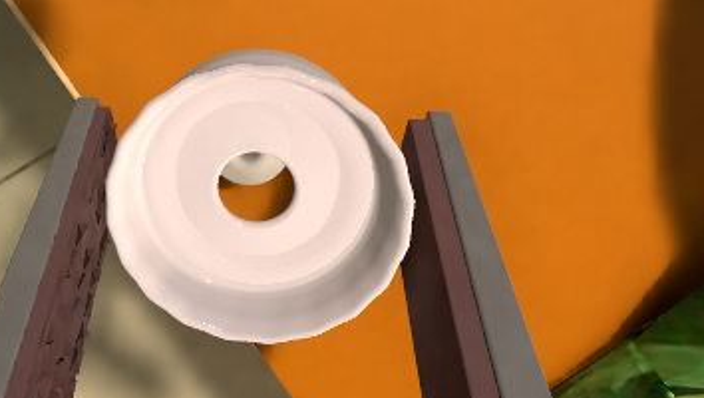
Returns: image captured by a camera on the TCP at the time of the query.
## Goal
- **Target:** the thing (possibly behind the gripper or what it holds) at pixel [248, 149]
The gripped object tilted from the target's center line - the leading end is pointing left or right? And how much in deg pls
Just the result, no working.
right, 1°
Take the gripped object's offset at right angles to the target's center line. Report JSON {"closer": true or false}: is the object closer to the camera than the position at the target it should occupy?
{"closer": true}
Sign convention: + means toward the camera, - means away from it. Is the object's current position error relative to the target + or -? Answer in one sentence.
The error is +.
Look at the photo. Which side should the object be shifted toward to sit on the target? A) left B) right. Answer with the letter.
A
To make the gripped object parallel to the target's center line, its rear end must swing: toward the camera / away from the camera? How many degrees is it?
toward, 1°
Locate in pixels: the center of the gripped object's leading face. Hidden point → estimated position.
[256, 155]
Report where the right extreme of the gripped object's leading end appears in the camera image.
[369, 159]
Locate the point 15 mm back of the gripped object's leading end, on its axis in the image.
[255, 190]
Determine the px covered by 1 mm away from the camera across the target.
4.6
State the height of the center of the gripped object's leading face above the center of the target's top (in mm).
8 mm
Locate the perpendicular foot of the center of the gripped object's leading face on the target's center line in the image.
[247, 164]
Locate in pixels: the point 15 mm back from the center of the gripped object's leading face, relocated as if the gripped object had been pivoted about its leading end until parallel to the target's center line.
[256, 189]
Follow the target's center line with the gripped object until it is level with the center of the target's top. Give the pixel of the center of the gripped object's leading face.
[256, 140]
